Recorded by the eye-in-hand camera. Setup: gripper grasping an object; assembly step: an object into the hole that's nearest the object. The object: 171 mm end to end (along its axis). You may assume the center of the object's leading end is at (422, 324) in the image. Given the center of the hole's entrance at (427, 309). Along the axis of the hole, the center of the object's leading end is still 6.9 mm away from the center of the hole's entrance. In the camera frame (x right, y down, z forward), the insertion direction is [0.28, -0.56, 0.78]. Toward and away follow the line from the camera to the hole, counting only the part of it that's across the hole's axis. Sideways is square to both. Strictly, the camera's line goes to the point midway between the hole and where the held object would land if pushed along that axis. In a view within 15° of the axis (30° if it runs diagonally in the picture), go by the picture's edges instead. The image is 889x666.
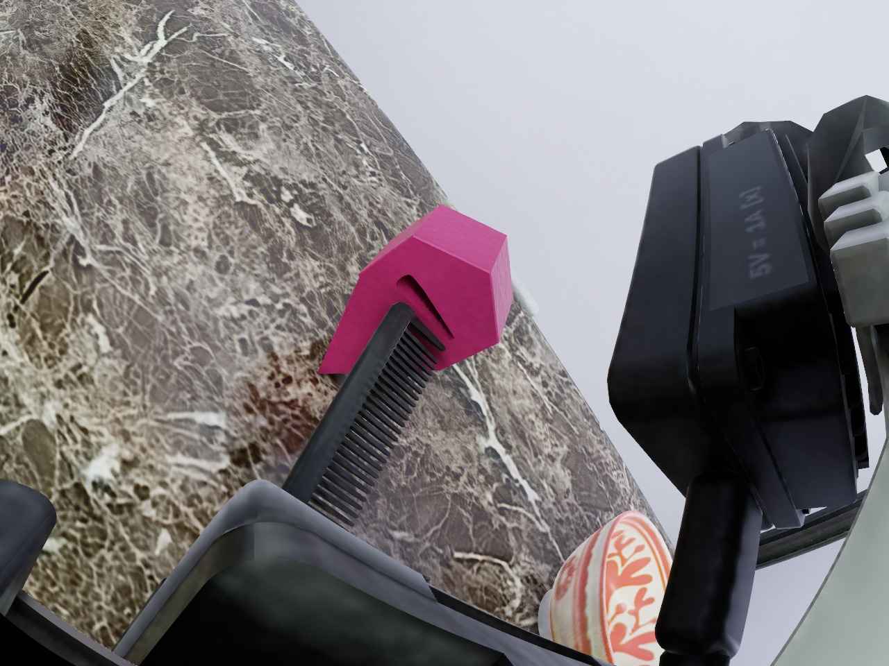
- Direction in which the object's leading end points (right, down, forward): [0.35, -0.71, 0.62]
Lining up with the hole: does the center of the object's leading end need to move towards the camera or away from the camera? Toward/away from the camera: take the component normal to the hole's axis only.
Towards
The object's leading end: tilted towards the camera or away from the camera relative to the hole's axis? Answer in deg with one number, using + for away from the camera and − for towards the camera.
-13
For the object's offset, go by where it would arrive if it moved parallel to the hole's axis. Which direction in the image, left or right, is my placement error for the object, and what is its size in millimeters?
Right, 1 mm
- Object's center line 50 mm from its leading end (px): (356, 447)
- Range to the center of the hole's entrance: 16.1 cm
